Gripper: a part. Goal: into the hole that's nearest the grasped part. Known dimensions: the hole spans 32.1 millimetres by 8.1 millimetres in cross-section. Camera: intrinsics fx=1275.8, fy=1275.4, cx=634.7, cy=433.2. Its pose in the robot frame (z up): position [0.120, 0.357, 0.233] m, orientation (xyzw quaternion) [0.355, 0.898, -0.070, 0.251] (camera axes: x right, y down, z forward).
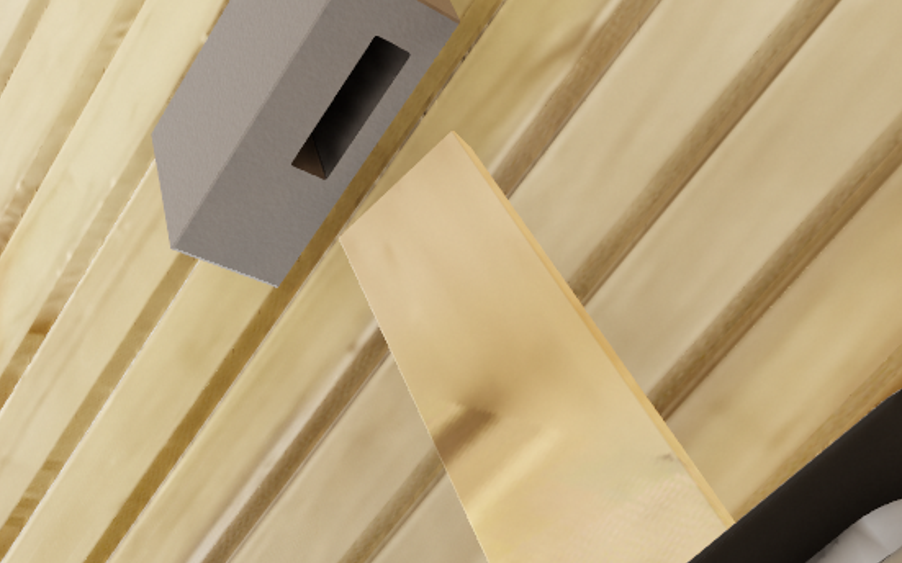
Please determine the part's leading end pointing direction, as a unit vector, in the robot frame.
[0.14, -0.88, -0.46]
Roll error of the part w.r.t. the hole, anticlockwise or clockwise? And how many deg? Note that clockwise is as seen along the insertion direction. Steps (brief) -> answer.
Across its leading end, its midline runs from (348, 247) to (461, 137)
Matched to the hole, that would run from (365, 257) to (445, 125)
So it's rolled about 15° clockwise
Final answer: clockwise, 15 deg
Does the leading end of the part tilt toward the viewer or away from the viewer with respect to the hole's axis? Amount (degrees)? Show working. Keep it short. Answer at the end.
If it were straight, the part would be seen about 36° from end-on
It's seen about 29° from end-on
Its tail end leans 36 - 29 = 7° toward the viewer, so its leading end points away from the viewer
Final answer: away, 7 deg
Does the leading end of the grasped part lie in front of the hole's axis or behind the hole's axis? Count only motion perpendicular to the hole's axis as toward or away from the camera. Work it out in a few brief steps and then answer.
Leading end at (404, 192), hole at (350, 110)
Gap along the axis ≈ 21.8 mm
Pushed straight in, it lands at (380, 130)
Its miss has a component of 28.5 px away from the viewer
Scale that way ≈ 4.44 px/mm
Offset = 28.5 / 4.44 = 6.4 mm
Final answer: behind
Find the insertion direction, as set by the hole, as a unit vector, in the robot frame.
[0.00, -0.91, -0.42]
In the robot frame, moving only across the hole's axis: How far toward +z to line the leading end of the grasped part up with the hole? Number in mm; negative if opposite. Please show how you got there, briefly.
Move to the right ≈ -4.2 mm, along [-0.77, 0.27, -0.58]
Move away from the viewer ≈ -6.4 mm, along [0.64, 0.32, -0.70]
z: -4.2 × -0.58 + -6.4 × -0.7 = 6.9 mm
Final answer: +6.9
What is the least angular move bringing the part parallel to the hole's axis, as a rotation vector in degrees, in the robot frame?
[-3, 3, -7]
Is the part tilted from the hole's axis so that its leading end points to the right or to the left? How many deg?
left, 4 deg
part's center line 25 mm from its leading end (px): (440, 255)
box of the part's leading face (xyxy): [337, 127, 471, 255]
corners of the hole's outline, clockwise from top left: (375, 34), (411, 53), (326, 180), (290, 164)
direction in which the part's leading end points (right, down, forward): [-0.38, -0.58, 0.72]
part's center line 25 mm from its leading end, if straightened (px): (435, 274)
